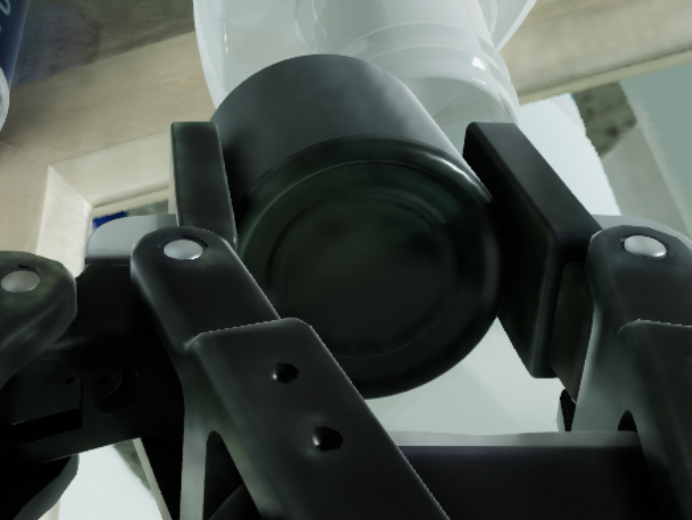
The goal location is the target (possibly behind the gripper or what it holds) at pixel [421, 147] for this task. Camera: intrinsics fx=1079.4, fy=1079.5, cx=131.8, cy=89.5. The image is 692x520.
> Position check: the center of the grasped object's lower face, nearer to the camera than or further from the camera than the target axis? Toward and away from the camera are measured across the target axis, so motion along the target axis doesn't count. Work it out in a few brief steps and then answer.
Leading end at (315,166), target at (421,147)
Gap along the axis ≈ 8.1 mm
Pushed straight on, it lands at (311,135)
Its miss has a component of 28.9 px nearer to the camera
Scale that way ≈ 4.09 px/mm
Offset = 28.9 / 4.09 = 7.1 mm
Final answer: Nearer

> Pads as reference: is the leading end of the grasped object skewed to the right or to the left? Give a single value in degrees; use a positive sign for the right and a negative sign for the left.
0

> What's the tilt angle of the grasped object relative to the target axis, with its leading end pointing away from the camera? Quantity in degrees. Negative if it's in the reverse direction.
20

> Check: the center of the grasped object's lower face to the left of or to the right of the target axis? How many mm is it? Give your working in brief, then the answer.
Leading end at (315,166), target at (421,147)
Gap along the axis ≈ 8.1 mm
Pushed straight on, it lands at (311,135)
Its miss has a component of 105.9 px to the left
Scale that way ≈ 5.67 px/mm
Offset = 105.9 / 5.67 = 18.7 mm
Final answer: 18.7 mm left

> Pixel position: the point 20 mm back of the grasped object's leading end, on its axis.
(336,214)

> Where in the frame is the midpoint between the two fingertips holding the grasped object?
(333,173)

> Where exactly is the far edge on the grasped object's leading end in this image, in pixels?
(341,269)

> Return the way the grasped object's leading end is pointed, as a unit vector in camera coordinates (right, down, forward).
[-0.01, -0.31, 0.95]

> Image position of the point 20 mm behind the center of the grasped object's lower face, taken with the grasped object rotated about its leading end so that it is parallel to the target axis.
(325,252)

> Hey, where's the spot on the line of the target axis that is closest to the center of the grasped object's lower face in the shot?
(428,179)
